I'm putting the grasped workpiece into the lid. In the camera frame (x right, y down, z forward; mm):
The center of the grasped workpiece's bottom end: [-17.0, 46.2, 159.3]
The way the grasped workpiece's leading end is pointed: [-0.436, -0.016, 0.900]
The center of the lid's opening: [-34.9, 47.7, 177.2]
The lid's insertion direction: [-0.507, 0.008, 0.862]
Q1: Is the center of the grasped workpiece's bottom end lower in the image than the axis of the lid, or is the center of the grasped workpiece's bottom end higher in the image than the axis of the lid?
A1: higher

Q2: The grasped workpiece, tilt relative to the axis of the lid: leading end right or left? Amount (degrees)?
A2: right, 5 degrees

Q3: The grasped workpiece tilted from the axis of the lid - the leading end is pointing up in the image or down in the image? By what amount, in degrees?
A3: up, 1 degree

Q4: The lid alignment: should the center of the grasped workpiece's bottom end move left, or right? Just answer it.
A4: left
